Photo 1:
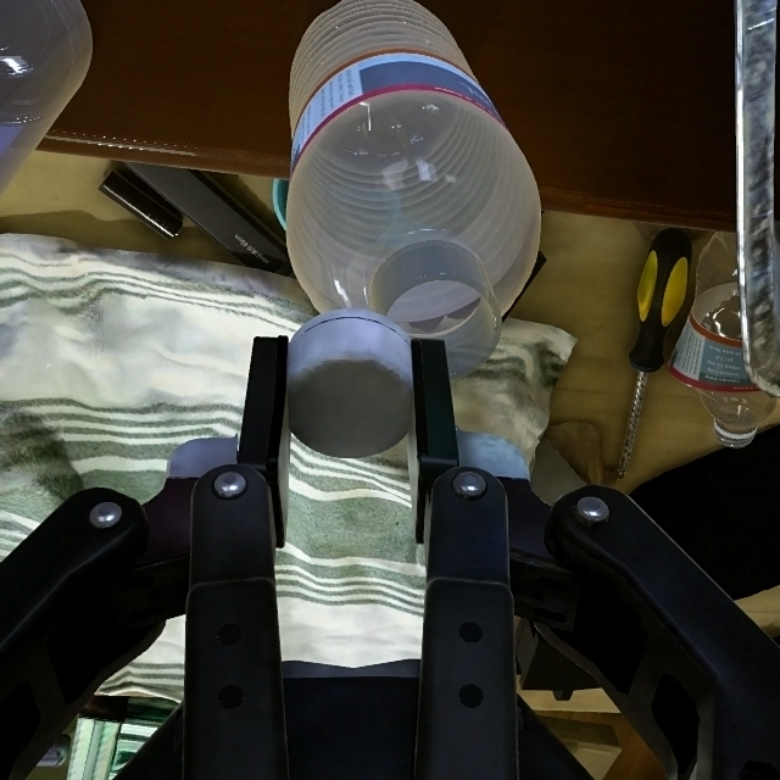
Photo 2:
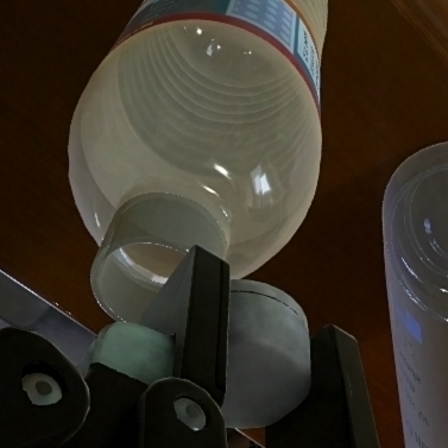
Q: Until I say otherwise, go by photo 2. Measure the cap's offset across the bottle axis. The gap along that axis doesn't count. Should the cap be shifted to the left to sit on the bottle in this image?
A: Yes
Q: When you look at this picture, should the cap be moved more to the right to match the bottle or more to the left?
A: left
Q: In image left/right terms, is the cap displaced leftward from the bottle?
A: No
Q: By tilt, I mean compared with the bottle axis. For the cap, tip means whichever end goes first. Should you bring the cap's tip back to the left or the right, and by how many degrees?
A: The right, 4.0°
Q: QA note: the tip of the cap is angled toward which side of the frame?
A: Left
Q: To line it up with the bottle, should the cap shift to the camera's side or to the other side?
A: the camera's side
